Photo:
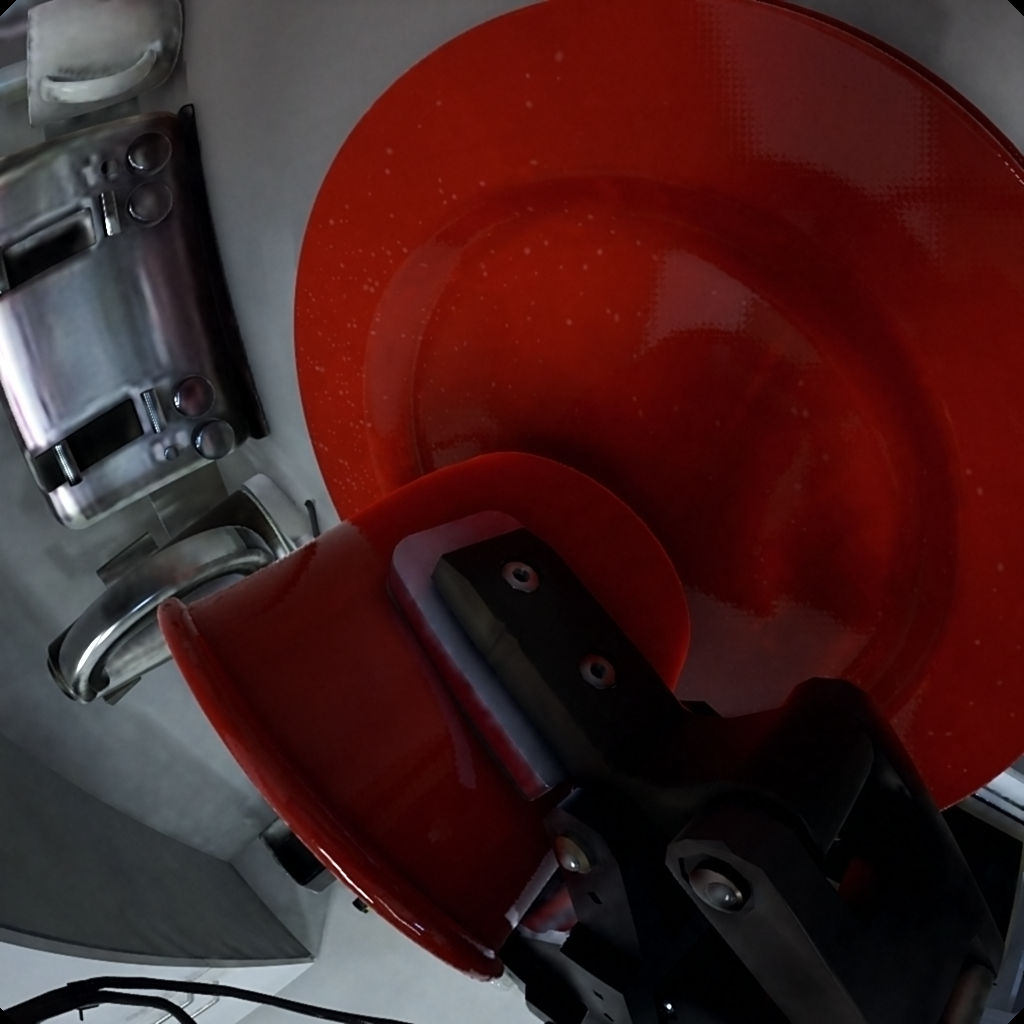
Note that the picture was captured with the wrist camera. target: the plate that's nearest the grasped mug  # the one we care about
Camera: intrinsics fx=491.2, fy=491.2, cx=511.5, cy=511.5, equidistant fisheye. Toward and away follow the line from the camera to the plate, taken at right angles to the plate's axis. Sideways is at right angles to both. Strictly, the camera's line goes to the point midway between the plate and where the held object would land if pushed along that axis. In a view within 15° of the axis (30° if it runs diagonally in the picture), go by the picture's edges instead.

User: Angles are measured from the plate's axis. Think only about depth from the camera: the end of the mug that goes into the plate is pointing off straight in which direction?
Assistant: Away from the camera
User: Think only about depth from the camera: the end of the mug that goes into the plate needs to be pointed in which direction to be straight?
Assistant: Toward the camera
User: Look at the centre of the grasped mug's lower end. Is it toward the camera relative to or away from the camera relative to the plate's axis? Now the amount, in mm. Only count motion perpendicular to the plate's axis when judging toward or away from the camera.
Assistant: 0.6 mm away
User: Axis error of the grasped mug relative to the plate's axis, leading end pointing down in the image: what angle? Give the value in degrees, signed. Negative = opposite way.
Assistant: 1
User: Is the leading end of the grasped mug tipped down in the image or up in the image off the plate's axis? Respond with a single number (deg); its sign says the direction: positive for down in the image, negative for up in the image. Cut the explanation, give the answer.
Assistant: 1
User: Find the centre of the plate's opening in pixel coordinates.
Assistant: [564, 573]
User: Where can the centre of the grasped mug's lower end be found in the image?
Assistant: [550, 587]
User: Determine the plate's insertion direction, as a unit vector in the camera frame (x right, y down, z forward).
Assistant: [0.63, -0.49, 0.60]
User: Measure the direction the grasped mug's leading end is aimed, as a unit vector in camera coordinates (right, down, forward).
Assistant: [0.61, -0.44, 0.66]
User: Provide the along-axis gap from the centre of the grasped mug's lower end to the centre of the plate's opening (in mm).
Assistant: 5.9
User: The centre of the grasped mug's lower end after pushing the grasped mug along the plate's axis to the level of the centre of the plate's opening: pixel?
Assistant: [563, 574]
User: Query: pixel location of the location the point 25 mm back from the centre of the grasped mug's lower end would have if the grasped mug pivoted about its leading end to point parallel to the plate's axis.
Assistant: [487, 648]
